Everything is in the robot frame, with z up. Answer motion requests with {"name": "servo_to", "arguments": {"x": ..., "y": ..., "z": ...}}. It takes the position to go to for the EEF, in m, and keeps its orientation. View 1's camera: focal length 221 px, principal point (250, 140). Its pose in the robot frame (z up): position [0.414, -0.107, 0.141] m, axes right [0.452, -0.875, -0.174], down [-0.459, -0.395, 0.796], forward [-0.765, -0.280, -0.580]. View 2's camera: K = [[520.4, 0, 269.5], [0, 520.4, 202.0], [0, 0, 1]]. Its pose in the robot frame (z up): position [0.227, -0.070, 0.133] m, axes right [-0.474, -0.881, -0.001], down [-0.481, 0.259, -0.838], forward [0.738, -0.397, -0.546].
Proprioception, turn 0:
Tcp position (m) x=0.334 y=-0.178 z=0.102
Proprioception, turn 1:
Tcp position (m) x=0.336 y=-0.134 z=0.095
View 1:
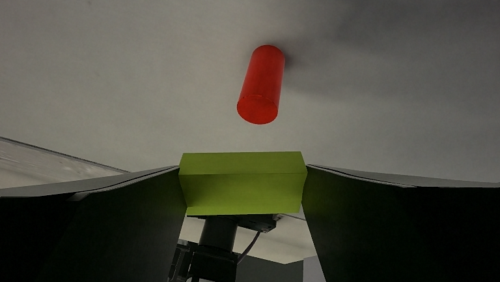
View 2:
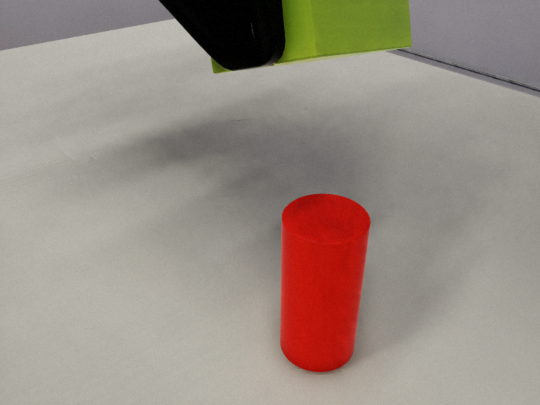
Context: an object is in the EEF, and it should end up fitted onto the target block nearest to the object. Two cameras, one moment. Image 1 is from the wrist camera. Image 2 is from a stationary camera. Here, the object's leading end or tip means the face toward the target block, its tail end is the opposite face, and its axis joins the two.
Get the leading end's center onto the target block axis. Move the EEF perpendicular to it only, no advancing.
{"name": "servo_to", "arguments": {"x": 0.333, "y": -0.136, "z": 0.095}}

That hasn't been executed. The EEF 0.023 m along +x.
{"name": "servo_to", "arguments": {"x": 0.359, "y": -0.134, "z": 0.095}}

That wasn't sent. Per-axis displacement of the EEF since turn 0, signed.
x=0.002 y=0.044 z=-0.007
